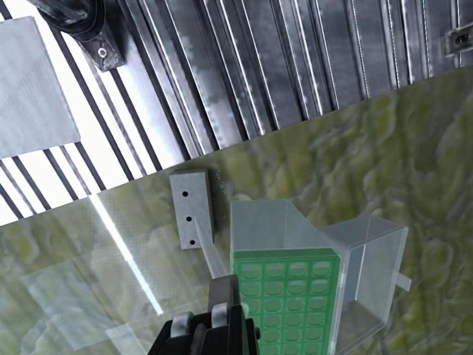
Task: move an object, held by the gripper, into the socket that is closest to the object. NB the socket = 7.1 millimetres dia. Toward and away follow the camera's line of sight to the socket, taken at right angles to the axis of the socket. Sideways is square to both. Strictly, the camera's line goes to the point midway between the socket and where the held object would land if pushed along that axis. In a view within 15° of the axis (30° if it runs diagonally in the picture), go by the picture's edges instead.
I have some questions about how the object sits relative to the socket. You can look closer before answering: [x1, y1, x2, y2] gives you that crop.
[150, 170, 250, 270]
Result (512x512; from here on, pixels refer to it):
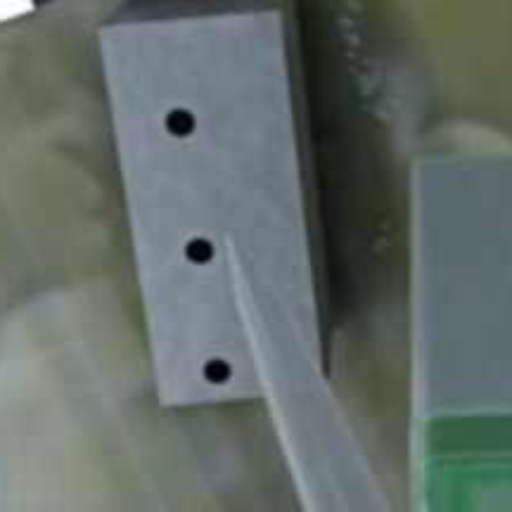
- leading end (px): (231, 238)
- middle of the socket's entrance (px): (199, 251)
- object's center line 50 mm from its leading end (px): (269, 327)
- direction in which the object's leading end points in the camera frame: [-0.34, -0.17, 0.92]
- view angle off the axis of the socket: 28 degrees
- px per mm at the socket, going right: 4.2
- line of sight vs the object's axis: 22 degrees
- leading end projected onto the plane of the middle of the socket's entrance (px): (232, 237)
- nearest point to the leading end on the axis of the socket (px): (199, 251)
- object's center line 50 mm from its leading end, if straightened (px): (194, 349)
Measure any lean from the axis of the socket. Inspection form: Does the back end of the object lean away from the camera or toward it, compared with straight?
The back end leans 10° toward the camera.
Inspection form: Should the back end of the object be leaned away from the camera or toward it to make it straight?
The back end should be leaned 10° away from the camera.
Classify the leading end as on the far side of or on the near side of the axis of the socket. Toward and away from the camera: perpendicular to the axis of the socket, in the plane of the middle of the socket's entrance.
near side
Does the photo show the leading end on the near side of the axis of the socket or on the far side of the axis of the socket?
near side
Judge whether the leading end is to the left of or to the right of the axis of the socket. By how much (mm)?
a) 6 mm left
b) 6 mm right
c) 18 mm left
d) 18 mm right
b
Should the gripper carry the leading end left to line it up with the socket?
yes
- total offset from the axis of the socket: 9 mm
